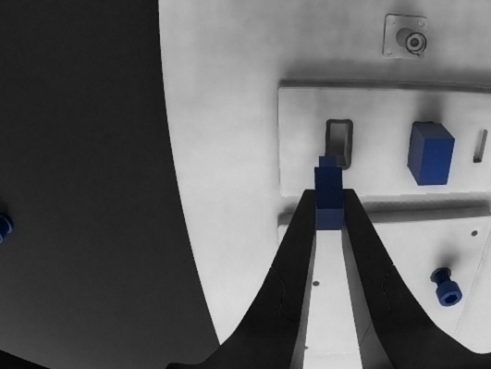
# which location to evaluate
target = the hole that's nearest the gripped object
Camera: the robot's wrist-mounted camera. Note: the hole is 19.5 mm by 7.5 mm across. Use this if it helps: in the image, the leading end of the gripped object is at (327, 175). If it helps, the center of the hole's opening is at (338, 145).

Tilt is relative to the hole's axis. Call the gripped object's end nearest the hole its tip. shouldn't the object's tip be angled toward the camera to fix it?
no
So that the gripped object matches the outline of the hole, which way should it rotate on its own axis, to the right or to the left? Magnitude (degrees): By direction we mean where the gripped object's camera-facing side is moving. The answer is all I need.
1.5 deg right
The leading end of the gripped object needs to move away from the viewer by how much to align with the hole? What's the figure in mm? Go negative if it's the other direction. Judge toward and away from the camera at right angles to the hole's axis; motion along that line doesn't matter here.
-7.3
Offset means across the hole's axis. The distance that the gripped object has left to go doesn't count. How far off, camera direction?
7.3 mm too far from the camera.
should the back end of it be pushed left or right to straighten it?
right
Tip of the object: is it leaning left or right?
Right.
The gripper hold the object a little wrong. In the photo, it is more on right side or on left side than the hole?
Left side
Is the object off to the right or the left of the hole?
It's off to the left.
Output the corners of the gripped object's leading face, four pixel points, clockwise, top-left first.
(318, 156), (336, 155), (335, 194), (319, 194)
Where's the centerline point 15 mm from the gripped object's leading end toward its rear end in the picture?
(328, 199)
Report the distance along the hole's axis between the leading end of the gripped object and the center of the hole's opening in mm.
11.0 mm
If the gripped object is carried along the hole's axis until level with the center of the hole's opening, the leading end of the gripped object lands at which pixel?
(325, 163)
